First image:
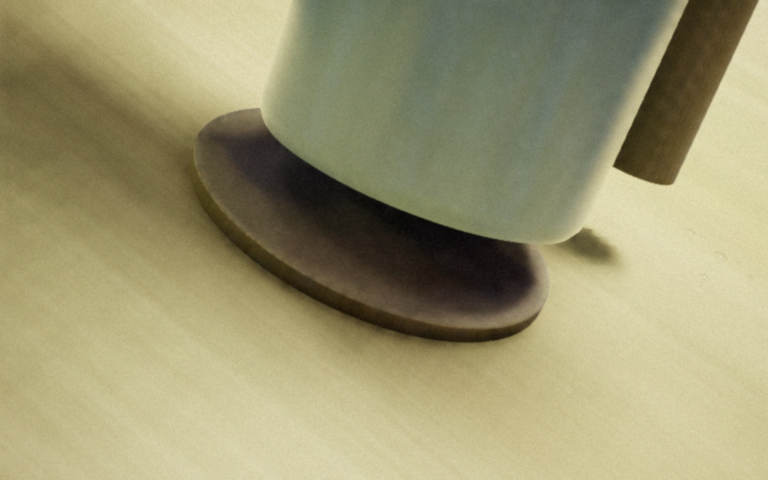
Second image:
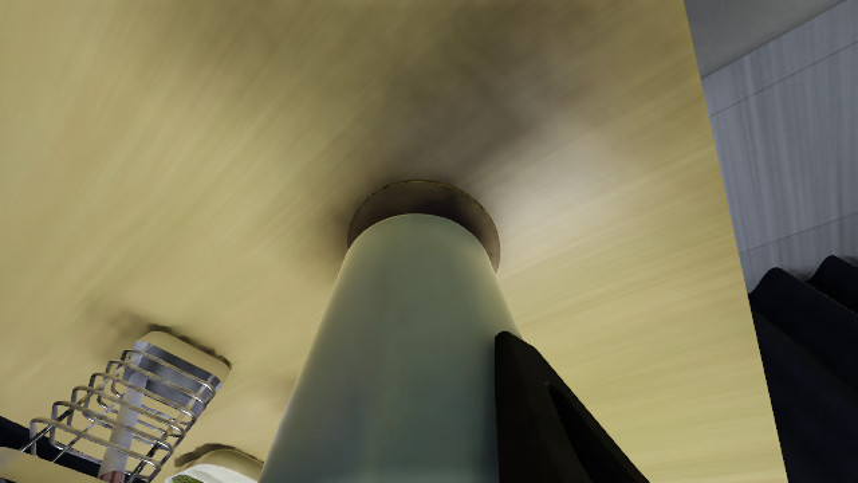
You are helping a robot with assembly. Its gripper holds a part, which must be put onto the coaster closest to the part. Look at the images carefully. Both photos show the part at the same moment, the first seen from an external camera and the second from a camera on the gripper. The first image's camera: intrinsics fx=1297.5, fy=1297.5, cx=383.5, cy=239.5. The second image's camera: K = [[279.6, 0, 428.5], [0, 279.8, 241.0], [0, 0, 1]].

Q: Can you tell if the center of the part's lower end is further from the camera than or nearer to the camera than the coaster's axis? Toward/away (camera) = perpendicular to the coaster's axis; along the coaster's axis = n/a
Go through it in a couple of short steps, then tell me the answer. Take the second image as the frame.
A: The second image: leading end at [417, 277], coaster at [421, 256]
The first image: leading end at [420, 166], coaster at [377, 207]
Let g be the gap along the axis, d the offset away from the second image's camera, and s the offset to the right in the second image
s ≈ 0.3 mm
In the second image it looks 11.8 mm out along the axis: 0.57 g + 0.82 d = 11.8
In the first image it looks 12.6 mm out along the axis: 0.91 g + 0.12 d + 0.4 s = 12.6
Solving: g = 13.0 mm, d = 5.3 mm
=> further
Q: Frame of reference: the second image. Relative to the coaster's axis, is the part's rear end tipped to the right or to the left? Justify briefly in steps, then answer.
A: Leading end at [417, 277]
50 mm back along its center line: [418, 356]
If it were straight, that would be at [399, 355]
The difference has a component of 18.9 px to the right
At about 2.51 px/mm, that's 18.9 / 2.51 = 7.5 mm
Its rear end leans asin(7.5 / 50) = 9° that way, so its leading end points to the left
=> right
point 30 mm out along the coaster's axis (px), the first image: [429, 96]
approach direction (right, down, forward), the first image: [-0.39, 0.81, 0.44]
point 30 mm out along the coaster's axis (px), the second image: [413, 290]
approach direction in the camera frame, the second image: [0.11, -0.51, 0.85]
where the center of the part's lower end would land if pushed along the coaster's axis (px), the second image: [420, 263]
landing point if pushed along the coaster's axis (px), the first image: [398, 213]
